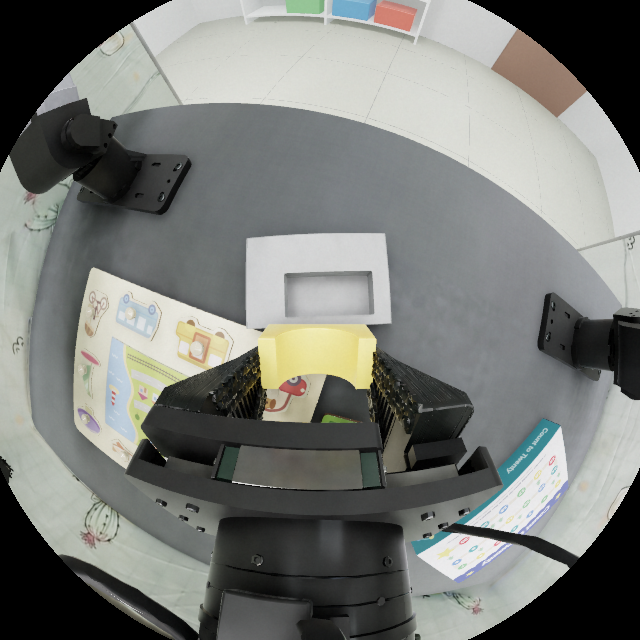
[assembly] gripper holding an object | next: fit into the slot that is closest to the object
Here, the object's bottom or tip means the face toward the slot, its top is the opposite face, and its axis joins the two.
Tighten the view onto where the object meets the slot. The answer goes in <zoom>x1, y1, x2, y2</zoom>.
<zoom>220, 240, 430, 450</zoom>
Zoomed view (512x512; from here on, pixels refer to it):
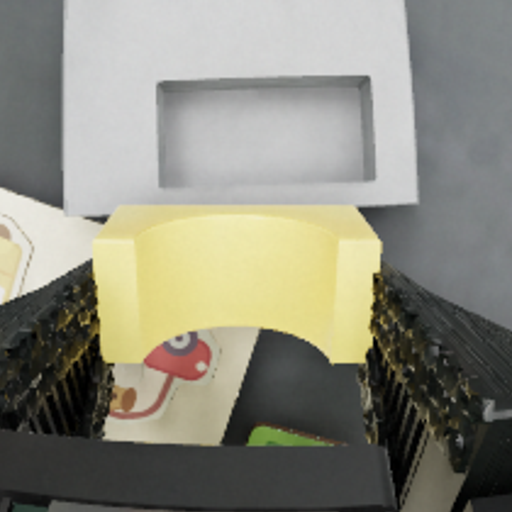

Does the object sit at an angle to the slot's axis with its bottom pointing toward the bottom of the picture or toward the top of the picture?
Up

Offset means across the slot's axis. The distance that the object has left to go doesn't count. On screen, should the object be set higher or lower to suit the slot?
higher

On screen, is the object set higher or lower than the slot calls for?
lower

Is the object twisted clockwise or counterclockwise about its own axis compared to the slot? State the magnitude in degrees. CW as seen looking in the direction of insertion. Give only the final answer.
2 deg clockwise

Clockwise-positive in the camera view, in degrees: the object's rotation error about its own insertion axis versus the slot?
2°
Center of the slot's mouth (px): (266, 130)
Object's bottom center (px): (236, 260)
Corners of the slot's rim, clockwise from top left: (155, 81), (371, 75), (376, 181), (158, 189)
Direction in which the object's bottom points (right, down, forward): [-0.01, -0.23, 0.97]

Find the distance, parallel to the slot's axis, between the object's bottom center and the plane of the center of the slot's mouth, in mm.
Hard to tell from nearly end-on: probably 1 to 18 mm. A side view would settle it.
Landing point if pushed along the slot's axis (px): (236, 256)
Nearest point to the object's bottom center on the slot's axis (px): (268, 125)
